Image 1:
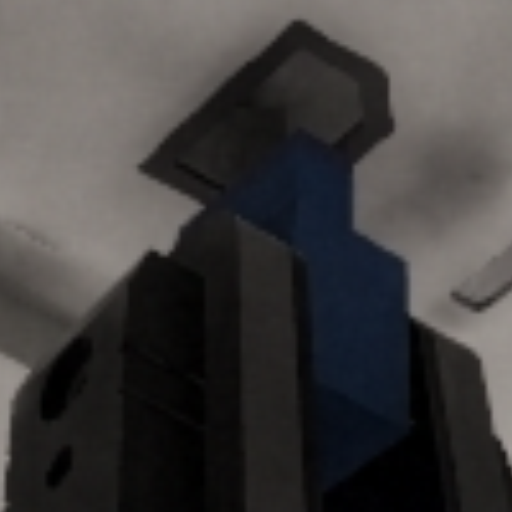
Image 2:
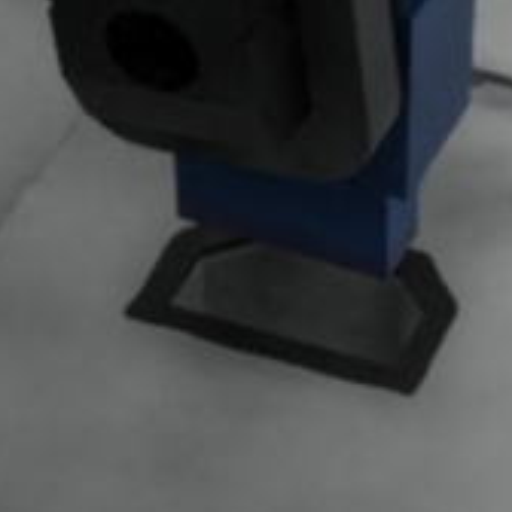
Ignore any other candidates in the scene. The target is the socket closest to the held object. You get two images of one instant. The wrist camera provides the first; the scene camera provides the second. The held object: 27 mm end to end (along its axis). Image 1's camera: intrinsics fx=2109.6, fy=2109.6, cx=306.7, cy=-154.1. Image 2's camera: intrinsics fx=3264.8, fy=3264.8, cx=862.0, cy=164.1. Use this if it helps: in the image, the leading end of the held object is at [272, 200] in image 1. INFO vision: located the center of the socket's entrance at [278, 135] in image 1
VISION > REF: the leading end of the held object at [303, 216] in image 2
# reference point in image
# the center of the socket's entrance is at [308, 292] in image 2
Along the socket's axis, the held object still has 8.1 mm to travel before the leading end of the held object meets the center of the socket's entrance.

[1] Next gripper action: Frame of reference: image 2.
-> It's lined up and straight, so push it straight in.
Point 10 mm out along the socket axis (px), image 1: [274, 218]
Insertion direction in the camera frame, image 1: [0.02, -0.59, 0.81]
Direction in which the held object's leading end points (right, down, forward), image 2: [-0.11, 0.75, 0.66]
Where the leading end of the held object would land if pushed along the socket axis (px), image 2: [306, 295]
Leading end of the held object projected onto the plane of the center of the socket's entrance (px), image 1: [275, 133]
